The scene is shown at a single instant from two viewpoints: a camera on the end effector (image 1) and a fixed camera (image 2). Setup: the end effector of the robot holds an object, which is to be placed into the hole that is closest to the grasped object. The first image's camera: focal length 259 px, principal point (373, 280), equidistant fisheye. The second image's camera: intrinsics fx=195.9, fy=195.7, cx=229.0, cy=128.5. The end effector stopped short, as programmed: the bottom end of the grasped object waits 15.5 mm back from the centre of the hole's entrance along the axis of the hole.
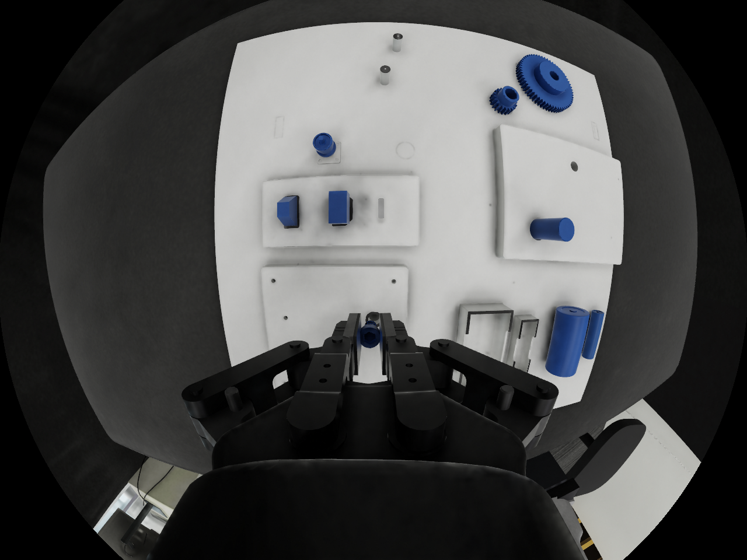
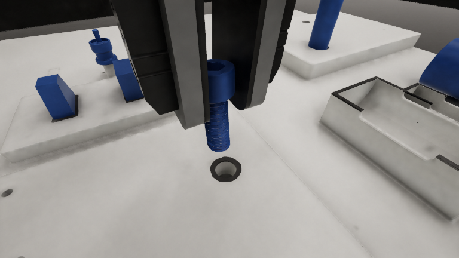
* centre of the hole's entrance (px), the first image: (374, 319)
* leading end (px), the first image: (370, 326)
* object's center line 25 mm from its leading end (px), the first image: (370, 336)
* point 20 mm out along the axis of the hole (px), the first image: (373, 329)
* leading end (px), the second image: (218, 144)
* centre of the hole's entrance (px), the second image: (225, 168)
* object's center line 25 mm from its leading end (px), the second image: (213, 77)
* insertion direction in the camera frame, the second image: [-0.01, 0.73, 0.68]
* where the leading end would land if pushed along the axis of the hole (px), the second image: (219, 169)
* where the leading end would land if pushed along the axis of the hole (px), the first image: (371, 318)

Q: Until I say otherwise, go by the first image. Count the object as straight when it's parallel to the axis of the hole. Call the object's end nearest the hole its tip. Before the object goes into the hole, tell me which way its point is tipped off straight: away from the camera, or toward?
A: Away

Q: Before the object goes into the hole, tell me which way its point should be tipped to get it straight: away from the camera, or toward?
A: Toward

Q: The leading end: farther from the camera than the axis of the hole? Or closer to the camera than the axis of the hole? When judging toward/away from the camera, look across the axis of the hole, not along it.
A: closer

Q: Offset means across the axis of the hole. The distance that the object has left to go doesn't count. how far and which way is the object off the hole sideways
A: 2.3 mm left

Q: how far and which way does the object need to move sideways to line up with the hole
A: 2.3 mm right

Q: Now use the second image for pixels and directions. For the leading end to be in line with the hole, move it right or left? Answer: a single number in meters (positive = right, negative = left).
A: 0.0024

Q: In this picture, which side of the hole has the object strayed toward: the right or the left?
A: It has strayed toward the left.

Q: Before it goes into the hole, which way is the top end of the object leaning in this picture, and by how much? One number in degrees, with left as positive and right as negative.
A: 2°

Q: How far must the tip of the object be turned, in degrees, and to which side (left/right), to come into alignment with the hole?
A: 2 degrees, left
